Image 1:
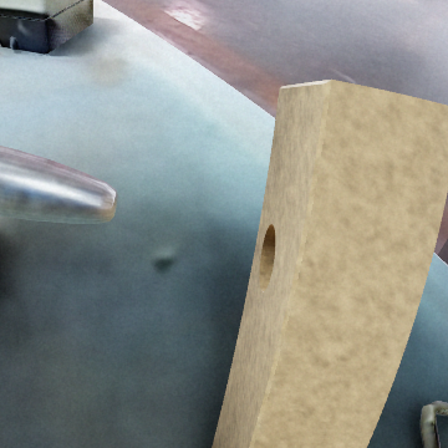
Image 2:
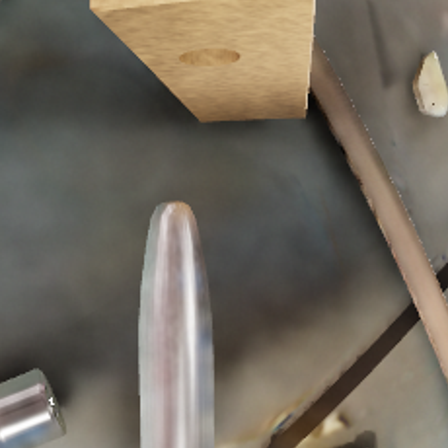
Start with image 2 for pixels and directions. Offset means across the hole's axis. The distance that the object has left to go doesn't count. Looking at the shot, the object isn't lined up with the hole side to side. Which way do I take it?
Right
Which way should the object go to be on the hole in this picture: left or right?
right
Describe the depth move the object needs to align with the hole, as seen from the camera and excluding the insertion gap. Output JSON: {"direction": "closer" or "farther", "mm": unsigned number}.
{"direction": "farther", "mm": 3.0}
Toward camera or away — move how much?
3.0 mm away from the camera.
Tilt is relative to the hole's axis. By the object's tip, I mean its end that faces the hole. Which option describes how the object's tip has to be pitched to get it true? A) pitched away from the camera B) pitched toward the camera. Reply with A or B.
B
